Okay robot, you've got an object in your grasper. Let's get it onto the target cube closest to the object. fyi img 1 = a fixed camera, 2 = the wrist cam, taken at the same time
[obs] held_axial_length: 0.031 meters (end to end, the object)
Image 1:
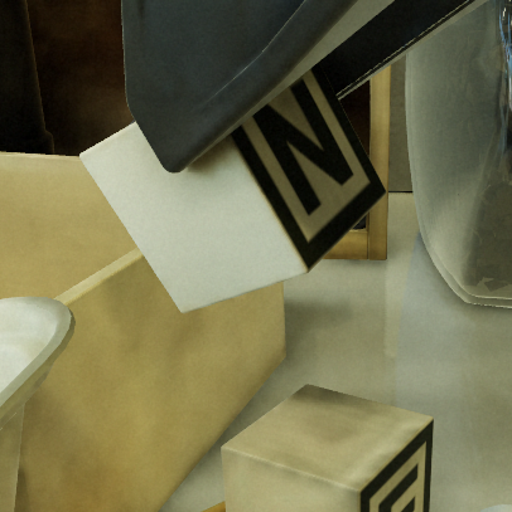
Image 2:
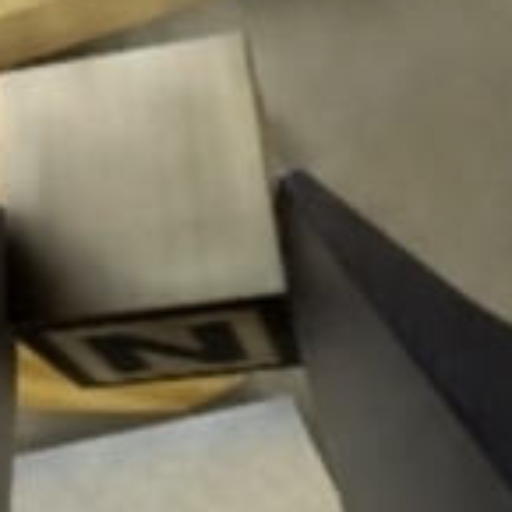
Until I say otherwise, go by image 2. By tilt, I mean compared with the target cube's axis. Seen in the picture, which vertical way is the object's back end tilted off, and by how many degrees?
Up, 24°
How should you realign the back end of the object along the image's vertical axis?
Tilt it down
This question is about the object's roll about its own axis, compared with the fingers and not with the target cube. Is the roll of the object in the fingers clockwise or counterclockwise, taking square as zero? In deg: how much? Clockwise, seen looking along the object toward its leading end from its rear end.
Clockwise, 1 degree
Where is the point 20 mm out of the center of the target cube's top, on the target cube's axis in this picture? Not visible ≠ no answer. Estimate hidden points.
(188, 308)
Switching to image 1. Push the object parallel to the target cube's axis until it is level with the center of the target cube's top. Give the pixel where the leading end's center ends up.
(290, 422)
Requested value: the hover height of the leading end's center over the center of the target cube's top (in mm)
33 mm
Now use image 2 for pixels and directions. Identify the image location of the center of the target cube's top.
(177, 289)
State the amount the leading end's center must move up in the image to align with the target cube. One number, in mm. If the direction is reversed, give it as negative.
-8
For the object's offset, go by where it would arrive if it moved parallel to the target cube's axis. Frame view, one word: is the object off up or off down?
up
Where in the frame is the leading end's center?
(181, 263)
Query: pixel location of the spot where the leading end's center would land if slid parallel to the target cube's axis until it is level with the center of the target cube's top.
(164, 241)
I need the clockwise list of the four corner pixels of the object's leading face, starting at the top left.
(69, 175), (275, 143), (313, 367), (79, 392)
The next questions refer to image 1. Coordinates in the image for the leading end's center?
(285, 254)
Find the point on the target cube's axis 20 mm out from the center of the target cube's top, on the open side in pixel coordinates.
(329, 331)
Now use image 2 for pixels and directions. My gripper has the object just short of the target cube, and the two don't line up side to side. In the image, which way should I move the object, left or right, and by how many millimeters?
Right, 2 mm
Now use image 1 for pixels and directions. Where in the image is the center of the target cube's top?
(330, 430)
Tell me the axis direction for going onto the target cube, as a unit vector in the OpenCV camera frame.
[0.01, 0.90, 0.44]
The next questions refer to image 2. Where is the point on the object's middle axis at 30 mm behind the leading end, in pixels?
(131, 173)
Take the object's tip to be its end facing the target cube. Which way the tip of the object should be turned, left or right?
It should be turned to the left.
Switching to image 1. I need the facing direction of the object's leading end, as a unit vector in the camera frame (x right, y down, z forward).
[0.47, 0.81, 0.34]
